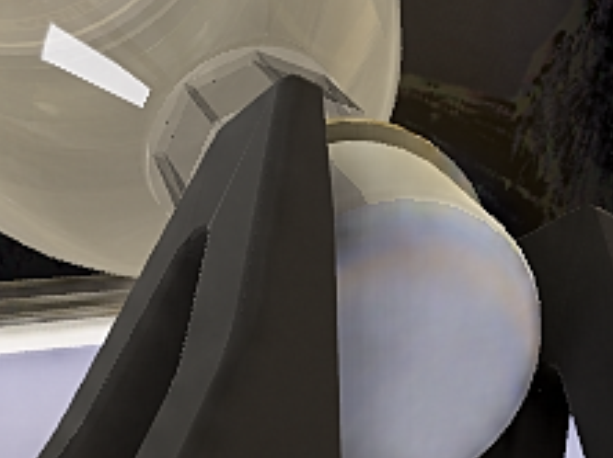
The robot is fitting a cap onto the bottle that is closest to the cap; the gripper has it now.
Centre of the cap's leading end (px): (333, 274)
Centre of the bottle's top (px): (286, 190)
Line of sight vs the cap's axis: 28.4°
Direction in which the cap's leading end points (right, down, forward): [-0.22, -0.21, 0.95]
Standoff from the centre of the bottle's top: 26.5 mm
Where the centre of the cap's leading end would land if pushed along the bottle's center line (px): (257, 176)
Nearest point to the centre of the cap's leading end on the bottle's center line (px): (366, 289)
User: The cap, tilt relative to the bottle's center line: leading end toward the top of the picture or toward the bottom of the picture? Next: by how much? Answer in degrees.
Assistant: 2.7° down
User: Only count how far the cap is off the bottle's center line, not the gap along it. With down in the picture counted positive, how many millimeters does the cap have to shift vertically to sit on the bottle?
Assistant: 2.1 mm
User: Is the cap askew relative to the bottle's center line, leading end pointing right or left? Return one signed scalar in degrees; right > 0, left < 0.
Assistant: 2.6
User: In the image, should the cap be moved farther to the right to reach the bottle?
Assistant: Yes
